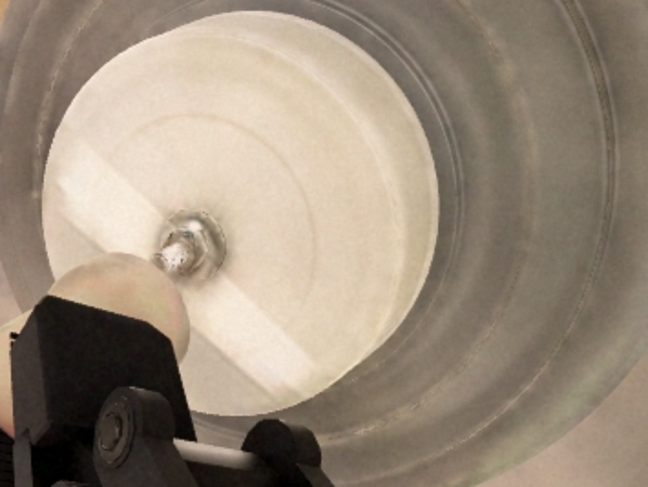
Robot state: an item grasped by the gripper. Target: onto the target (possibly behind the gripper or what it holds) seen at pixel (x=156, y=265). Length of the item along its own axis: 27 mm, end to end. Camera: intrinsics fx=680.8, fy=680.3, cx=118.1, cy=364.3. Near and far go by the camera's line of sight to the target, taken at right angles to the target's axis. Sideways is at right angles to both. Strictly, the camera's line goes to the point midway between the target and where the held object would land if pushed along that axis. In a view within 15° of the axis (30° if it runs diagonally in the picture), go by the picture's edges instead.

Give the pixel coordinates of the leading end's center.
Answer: (127, 319)
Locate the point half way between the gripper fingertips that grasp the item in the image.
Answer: (39, 361)
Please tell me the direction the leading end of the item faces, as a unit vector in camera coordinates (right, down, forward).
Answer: [0.50, -0.41, 0.76]
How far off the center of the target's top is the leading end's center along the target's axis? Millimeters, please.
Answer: 29.2 mm
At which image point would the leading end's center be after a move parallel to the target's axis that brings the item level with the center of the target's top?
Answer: (207, 267)
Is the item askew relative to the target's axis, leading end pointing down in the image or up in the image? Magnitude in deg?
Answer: up, 2°
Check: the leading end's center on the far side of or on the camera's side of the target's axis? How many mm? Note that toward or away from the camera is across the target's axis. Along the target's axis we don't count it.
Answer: camera's side, 9.7 mm
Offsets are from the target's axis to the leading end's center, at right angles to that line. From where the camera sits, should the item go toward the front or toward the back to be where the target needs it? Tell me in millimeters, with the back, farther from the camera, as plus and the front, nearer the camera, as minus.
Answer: +9.7 mm
